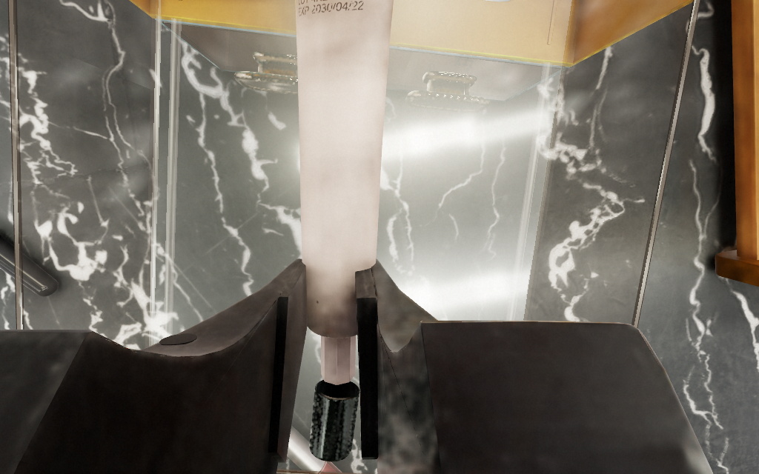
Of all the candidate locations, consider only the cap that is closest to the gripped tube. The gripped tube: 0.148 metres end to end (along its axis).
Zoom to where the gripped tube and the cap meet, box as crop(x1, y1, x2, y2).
crop(280, 280, 420, 420)
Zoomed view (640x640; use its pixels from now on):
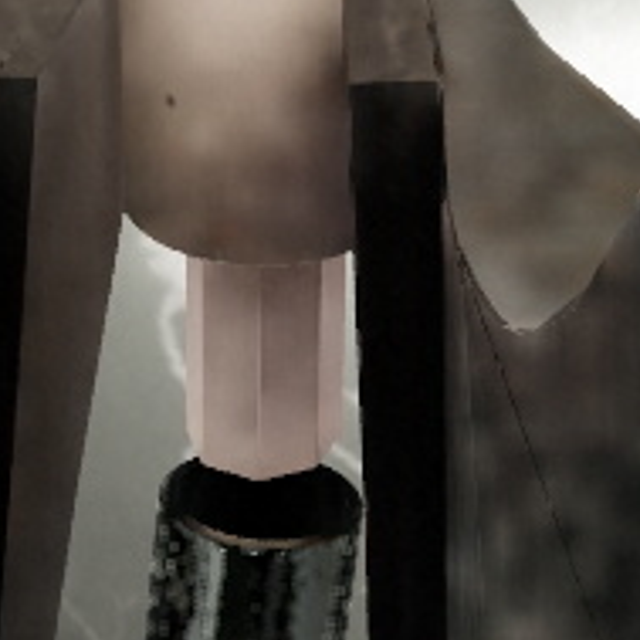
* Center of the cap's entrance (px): (262, 496)
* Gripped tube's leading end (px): (264, 430)
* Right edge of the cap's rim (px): (348, 504)
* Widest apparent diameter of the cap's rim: 171 px
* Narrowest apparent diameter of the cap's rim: 84 px
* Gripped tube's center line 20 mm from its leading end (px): (266, 222)
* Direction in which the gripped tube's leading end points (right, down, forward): [-0.04, 0.95, 0.30]
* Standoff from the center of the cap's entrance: 5.0 mm
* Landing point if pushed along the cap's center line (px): (258, 486)
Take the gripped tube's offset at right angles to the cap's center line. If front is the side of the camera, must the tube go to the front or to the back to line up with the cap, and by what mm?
To the front, 1.6 mm.
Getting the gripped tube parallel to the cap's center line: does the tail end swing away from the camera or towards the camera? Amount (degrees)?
10.9° away
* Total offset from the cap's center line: 1.6 mm
